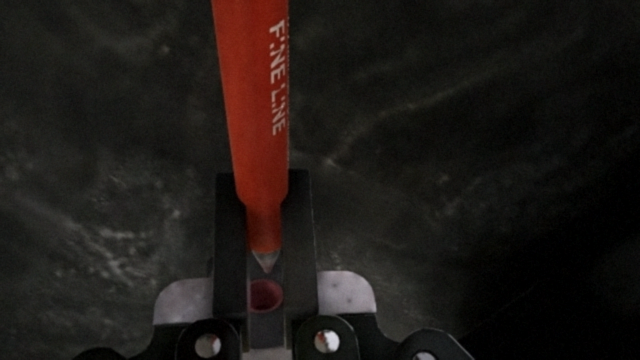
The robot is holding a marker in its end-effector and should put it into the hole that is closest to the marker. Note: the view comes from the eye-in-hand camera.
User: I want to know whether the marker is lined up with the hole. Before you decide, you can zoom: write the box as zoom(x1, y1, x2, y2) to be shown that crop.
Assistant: zoom(170, 170, 360, 360)
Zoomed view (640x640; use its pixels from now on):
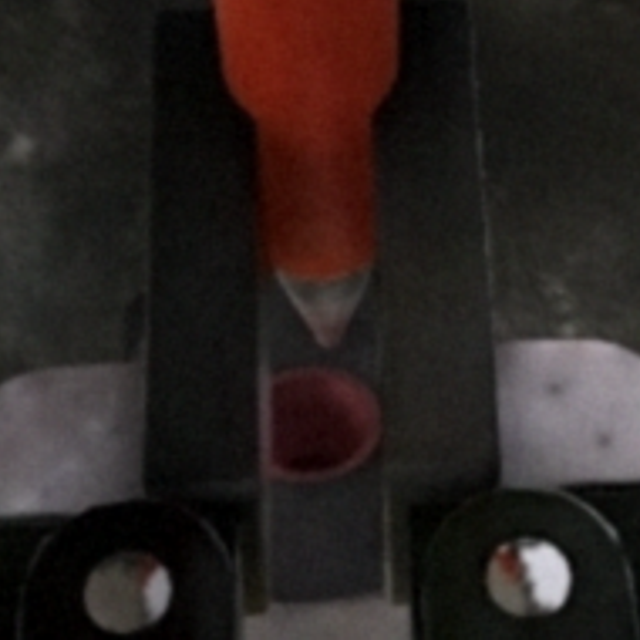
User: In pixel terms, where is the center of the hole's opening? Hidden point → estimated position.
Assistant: (309, 422)
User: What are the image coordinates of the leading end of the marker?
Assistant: (329, 341)
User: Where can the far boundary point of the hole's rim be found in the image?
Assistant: (307, 375)
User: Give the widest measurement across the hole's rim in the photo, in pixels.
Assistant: 123 px
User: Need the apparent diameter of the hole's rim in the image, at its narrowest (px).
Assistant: 95 px
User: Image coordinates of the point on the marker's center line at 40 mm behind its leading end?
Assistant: (312, 89)
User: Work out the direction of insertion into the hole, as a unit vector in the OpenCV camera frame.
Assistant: [-0.02, 0.78, 0.63]
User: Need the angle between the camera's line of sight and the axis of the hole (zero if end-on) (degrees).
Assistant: 40°
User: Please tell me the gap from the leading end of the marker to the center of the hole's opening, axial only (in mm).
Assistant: 10.6 mm
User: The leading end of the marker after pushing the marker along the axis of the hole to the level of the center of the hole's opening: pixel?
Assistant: (333, 420)
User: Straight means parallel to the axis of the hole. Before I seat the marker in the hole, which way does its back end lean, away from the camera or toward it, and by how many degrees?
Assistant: Toward the camera, by 16 degrees.
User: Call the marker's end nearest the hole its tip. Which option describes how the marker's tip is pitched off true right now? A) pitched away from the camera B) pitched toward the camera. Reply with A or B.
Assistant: A
